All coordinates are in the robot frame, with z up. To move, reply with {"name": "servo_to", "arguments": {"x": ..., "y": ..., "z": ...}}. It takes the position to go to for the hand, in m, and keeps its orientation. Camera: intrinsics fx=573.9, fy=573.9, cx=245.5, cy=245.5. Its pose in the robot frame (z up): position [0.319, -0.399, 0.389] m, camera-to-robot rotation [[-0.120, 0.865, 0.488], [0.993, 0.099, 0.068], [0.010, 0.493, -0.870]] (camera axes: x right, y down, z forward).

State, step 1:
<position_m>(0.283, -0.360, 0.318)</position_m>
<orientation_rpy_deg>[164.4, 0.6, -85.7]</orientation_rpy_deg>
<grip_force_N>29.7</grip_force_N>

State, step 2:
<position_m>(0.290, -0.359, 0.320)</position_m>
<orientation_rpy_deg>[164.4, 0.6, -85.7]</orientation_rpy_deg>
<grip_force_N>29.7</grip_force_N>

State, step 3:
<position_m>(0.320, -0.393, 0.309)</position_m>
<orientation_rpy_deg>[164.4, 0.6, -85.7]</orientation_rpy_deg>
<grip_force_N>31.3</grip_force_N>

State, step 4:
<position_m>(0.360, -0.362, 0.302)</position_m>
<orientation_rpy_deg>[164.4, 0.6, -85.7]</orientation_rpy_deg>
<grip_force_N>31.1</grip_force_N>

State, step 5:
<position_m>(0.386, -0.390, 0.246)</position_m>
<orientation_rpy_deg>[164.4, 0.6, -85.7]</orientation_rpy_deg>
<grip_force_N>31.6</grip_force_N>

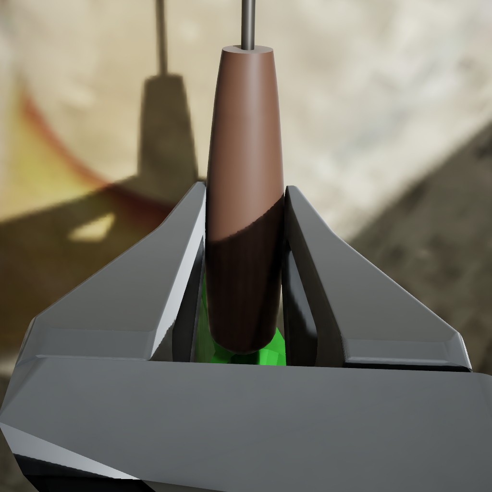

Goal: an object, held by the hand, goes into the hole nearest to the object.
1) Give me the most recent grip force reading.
31.6 N
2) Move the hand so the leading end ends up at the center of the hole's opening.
{"name": "servo_to", "arguments": {"x": 0.393, "y": -0.383, "z": 0.250}}
